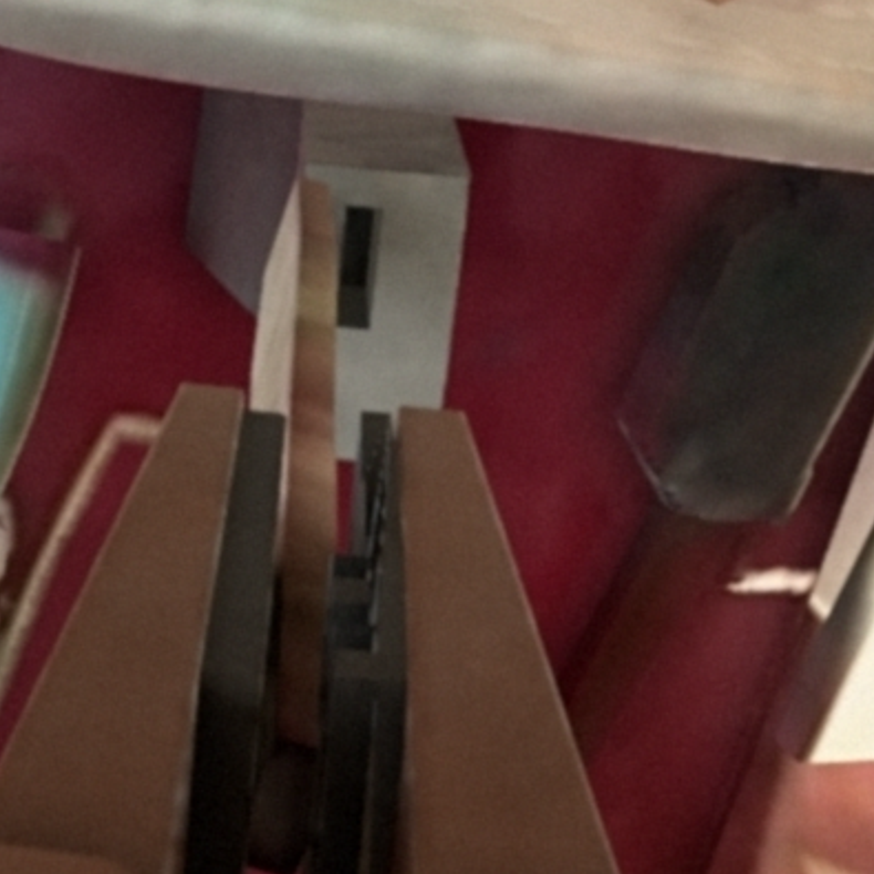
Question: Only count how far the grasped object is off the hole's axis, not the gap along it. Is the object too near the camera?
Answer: Yes
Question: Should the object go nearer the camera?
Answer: No
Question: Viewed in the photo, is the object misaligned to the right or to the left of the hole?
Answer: Left
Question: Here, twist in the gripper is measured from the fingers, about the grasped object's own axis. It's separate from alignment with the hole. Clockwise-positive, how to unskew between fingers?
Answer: -13°
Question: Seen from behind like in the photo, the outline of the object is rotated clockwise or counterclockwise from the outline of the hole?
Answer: clockwise
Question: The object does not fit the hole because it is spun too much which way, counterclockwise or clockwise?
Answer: clockwise
